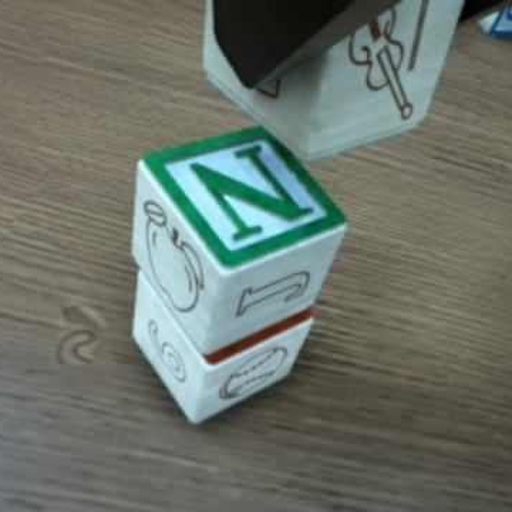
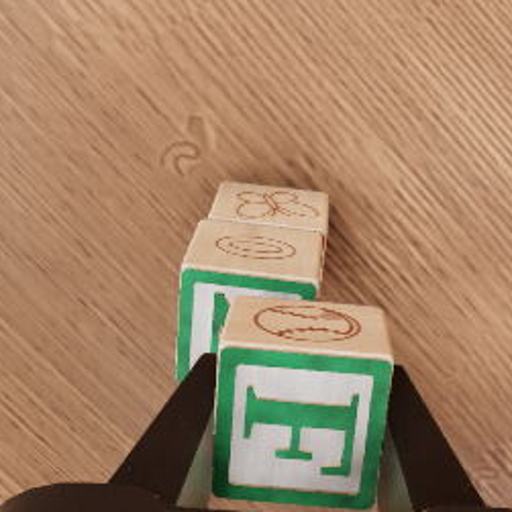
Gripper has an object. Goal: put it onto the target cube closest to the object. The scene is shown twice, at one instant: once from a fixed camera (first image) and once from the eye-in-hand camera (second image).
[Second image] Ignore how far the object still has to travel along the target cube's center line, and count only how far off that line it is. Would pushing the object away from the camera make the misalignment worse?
No
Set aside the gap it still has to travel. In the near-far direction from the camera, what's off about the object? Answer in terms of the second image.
It's too near the camera.
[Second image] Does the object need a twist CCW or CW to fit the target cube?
It needs a 2° twist CW.
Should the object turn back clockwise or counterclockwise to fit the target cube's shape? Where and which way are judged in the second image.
clockwise
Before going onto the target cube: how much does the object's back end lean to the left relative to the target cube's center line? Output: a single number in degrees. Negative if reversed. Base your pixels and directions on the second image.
0
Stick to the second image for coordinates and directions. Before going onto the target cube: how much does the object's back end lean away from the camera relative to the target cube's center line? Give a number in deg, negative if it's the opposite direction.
-9
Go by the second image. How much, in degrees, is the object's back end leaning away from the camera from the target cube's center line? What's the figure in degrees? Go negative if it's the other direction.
-9
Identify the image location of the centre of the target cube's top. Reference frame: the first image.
(248, 188)
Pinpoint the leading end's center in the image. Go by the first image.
(314, 102)
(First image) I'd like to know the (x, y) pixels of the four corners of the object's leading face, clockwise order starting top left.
(201, 75), (322, 52), (421, 127), (304, 164)
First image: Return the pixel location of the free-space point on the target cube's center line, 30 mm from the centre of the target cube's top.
(284, 49)
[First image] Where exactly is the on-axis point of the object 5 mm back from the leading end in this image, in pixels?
(319, 76)
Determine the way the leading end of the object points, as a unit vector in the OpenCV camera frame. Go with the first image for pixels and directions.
[-0.23, 0.65, 0.73]
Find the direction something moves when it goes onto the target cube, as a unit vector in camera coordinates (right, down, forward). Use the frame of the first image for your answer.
[-0.31, 0.53, 0.79]
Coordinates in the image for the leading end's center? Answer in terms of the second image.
(301, 368)
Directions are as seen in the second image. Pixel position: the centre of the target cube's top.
(243, 336)
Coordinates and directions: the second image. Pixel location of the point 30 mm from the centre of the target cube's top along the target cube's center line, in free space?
(227, 411)
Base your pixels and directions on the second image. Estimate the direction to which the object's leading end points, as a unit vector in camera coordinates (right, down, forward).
[0.02, -0.27, 0.96]
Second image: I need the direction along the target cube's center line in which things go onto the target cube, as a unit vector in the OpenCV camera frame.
[0.05, -0.41, 0.91]
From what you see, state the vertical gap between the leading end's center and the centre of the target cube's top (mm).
15 mm
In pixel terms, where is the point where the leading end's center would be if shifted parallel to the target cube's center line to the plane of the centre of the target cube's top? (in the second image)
(304, 333)
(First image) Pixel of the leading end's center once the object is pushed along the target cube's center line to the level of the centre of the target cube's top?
(294, 163)
